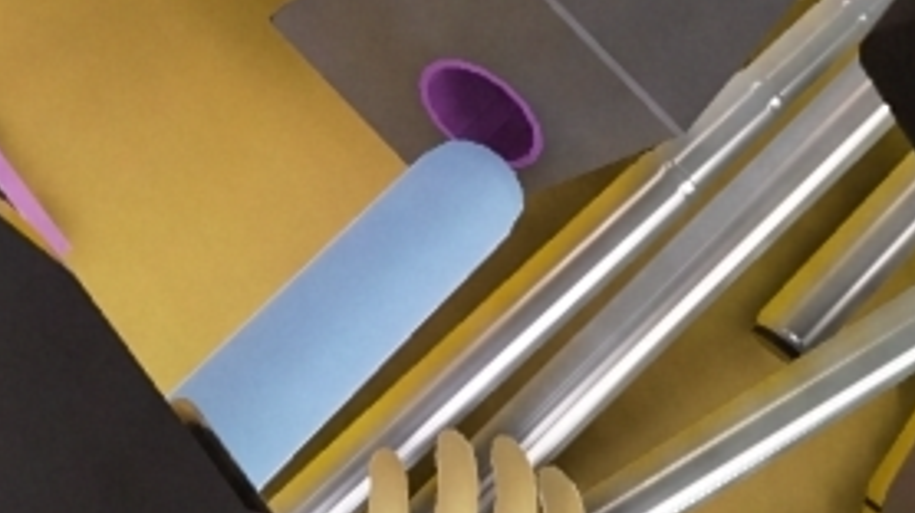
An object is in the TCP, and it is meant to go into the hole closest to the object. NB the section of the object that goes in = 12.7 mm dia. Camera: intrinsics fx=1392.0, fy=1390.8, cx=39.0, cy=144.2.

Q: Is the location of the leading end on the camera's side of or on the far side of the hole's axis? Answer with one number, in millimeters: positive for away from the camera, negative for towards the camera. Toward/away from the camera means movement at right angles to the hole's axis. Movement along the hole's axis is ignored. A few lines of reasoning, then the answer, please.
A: Leading end at (482, 177), hole at (479, 114)
Gap along the axis ≈ 5.1 mm
Pushed straight in, it lands at (507, 148)
Its miss has a component of 8.2 px away from the camera
Scale that way ≈ 4.81 px/mm
Offset = 8.2 / 4.81 = 1.7 mm
Answer: +1.7
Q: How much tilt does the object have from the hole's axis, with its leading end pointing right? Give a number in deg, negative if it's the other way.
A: +3
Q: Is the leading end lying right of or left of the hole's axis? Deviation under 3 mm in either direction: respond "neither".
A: right
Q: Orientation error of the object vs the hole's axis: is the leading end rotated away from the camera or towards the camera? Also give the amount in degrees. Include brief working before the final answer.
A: If it were straight, the object would be seen about 59° from end-on
It's seen about 54° from end-on
Its tail end leans 59 - 54 = 5° towards the camera, so its leading end points away from the camera
Answer: 5 degrees away
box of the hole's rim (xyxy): [426, 67, 534, 161]
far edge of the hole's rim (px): (457, 139)
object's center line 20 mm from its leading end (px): (372, 285)
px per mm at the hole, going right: 8.9
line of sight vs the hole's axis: 57 degrees
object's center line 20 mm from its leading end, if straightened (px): (375, 296)
